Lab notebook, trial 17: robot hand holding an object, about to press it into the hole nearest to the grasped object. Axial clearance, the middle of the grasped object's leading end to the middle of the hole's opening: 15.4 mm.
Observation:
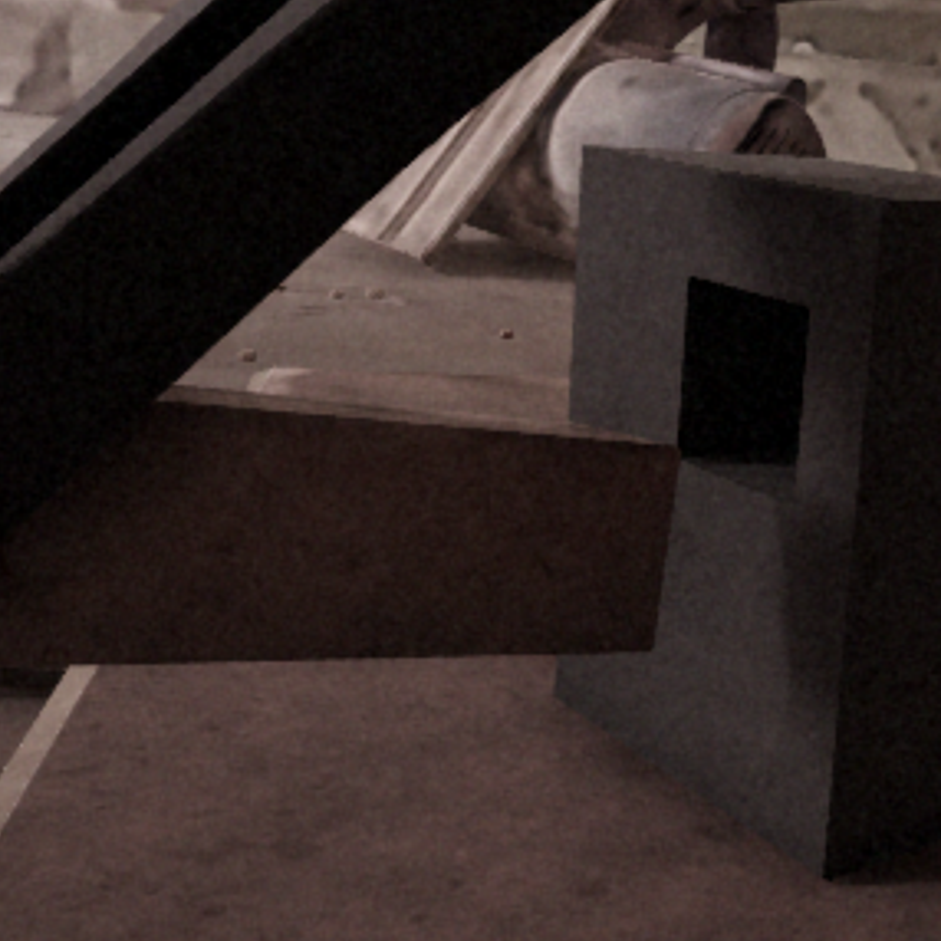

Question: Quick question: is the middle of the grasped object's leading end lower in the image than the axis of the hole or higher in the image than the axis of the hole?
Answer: lower
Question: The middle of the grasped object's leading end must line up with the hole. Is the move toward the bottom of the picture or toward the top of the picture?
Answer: up
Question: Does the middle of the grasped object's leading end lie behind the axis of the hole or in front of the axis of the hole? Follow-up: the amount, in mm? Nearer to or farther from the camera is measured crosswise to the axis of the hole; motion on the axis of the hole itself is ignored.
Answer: 3 mm in front
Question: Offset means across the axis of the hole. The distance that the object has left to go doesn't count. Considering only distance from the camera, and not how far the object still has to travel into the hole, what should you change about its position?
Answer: Move it farther from the camera
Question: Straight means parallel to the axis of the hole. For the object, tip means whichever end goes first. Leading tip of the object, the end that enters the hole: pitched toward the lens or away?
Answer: Away
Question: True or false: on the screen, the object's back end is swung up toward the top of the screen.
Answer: True
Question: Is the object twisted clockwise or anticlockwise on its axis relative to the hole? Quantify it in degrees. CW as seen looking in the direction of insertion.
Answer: 6° anticlockwise
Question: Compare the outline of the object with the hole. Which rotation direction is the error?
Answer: Counterclockwise
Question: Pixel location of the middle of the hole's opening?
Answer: (739, 387)
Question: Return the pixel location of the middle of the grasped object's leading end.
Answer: (615, 532)
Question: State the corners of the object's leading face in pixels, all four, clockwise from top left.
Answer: (576, 422), (688, 447), (658, 653), (549, 609)
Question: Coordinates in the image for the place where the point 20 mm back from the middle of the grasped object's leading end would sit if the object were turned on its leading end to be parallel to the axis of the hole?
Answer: (364, 569)
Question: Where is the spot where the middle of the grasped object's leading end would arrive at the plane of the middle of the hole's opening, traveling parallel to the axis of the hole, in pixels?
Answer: (773, 509)
